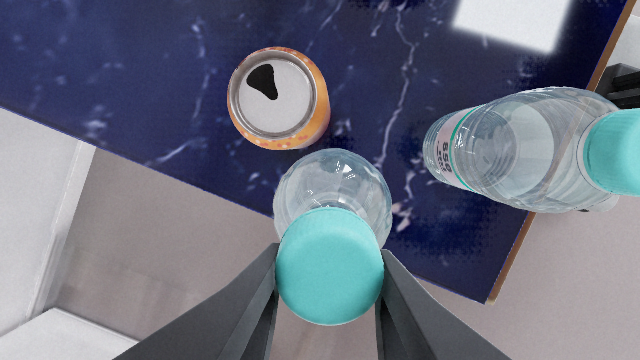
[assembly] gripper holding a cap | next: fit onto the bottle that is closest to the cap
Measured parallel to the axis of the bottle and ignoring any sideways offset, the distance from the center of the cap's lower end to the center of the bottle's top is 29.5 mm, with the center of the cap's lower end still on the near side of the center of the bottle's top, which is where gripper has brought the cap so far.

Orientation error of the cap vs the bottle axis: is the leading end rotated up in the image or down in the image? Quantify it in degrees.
Up, 7°
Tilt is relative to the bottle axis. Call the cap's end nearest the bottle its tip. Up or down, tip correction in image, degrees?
Down 7°
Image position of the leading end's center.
x=328, y=254
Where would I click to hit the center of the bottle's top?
x=330, y=232
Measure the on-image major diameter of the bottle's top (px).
81 px
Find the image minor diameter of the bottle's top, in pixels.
78 px
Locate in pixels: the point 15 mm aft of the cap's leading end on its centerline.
x=329, y=276
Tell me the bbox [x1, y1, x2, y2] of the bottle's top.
[290, 192, 371, 271]
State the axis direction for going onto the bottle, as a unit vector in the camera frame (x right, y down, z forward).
[0.05, -0.09, 0.99]
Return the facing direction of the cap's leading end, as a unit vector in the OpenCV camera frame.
[0.02, -0.20, 0.98]
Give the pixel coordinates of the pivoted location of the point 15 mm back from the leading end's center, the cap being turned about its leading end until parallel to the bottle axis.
x=327, y=270
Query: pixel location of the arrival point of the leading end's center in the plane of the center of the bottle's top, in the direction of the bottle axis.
x=330, y=232
